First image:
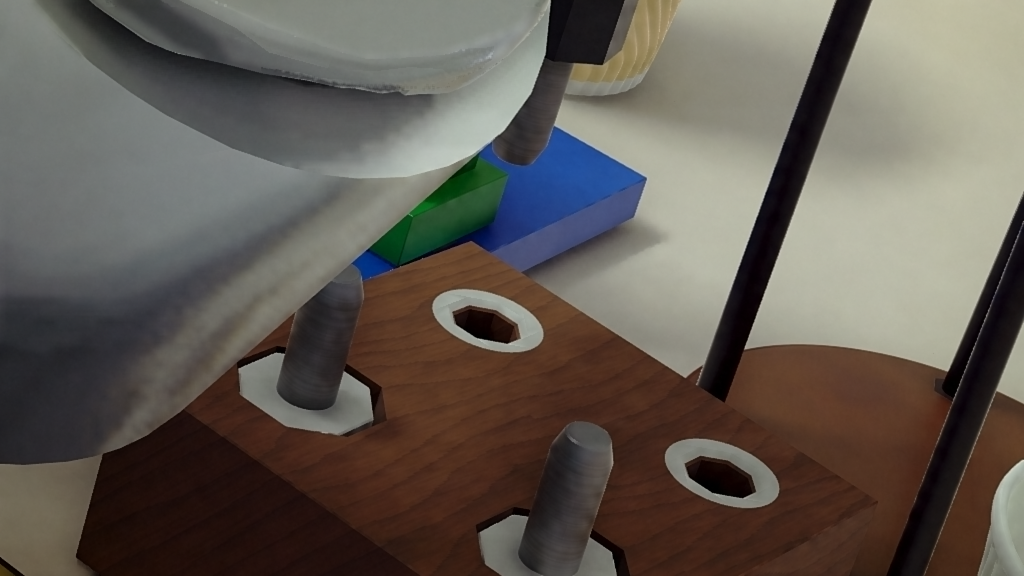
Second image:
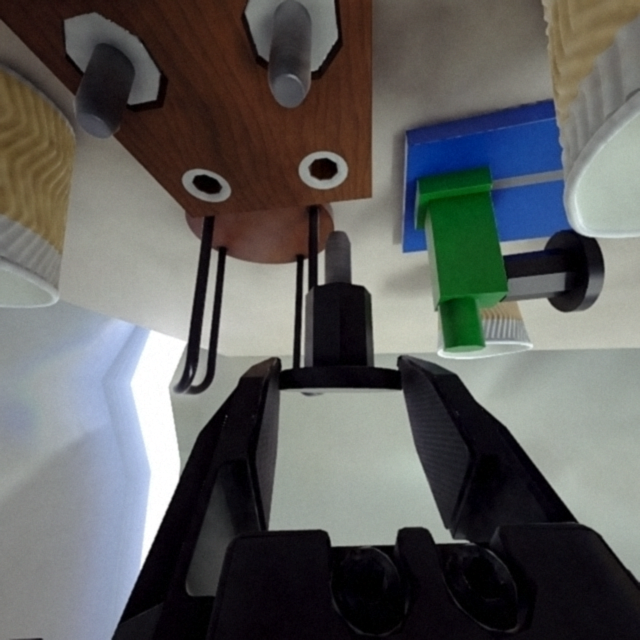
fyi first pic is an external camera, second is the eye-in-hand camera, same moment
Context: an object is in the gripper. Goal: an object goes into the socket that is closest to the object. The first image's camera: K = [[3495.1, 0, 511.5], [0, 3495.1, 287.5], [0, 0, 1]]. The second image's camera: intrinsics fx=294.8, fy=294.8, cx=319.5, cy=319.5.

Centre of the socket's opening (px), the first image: [488, 320]
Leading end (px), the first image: [512, 156]
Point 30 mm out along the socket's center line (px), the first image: [535, 172]
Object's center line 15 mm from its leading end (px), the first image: [538, 79]
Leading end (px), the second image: [337, 235]
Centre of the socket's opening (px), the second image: [323, 171]
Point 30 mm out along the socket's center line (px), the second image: [323, 235]
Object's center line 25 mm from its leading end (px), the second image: [338, 296]
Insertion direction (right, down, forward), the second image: [0.00, -0.96, 0.28]
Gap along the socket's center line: 30.2 mm
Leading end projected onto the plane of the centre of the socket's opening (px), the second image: [336, 170]
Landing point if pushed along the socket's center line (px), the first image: [465, 304]
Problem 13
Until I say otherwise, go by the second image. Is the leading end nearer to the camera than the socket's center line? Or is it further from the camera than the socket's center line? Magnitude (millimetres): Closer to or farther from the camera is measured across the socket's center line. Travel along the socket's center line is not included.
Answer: 0.4 mm nearer
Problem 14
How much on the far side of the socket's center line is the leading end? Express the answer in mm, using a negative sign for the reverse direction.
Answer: -0.4
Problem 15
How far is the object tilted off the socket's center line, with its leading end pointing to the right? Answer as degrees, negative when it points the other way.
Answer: 0
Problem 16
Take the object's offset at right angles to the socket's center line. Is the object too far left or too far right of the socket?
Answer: right
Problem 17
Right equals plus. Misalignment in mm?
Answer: 5.5 mm
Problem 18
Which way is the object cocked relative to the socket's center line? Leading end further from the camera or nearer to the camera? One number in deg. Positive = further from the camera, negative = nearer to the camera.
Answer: -1
